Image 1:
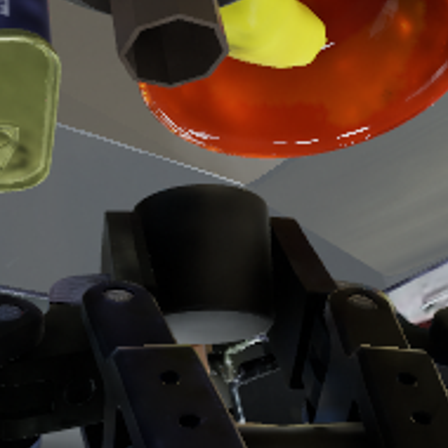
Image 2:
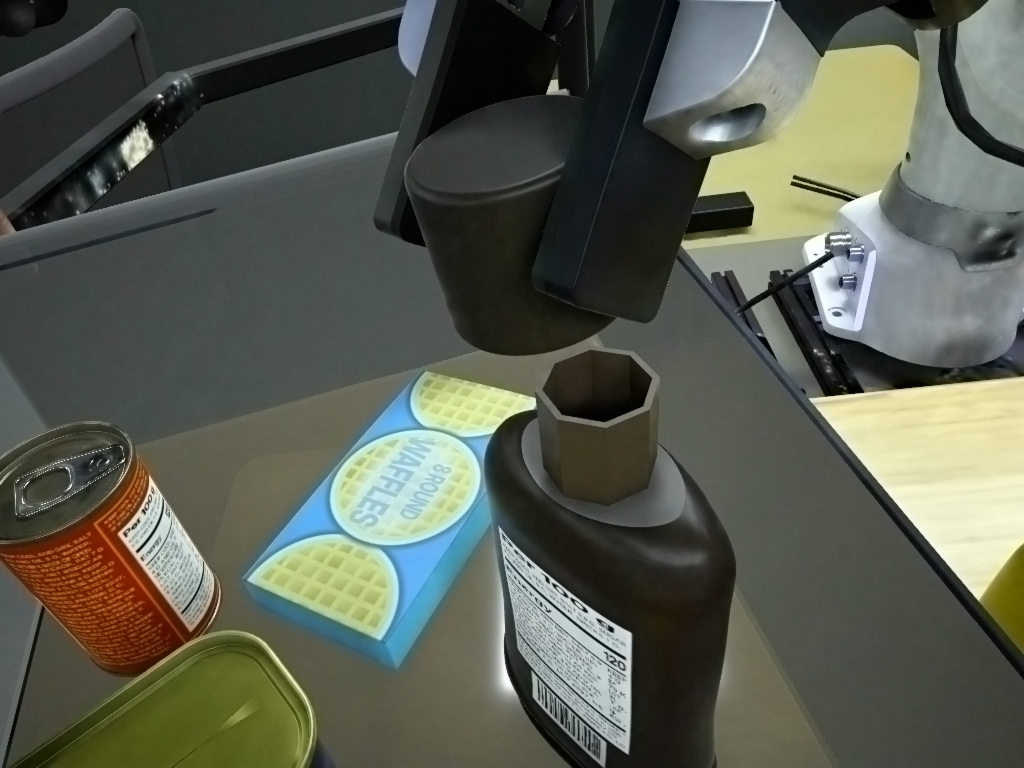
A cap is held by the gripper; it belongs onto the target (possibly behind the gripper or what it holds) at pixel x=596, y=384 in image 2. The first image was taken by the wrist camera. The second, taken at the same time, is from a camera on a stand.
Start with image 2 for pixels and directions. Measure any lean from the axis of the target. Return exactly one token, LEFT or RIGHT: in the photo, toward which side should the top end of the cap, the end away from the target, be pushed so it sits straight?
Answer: RIGHT
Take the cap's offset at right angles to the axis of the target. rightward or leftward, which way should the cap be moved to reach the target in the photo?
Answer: rightward
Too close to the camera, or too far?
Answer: Too close.
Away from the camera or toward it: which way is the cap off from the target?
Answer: toward
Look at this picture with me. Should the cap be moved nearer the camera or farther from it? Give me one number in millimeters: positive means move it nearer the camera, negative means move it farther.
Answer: -13.6 mm
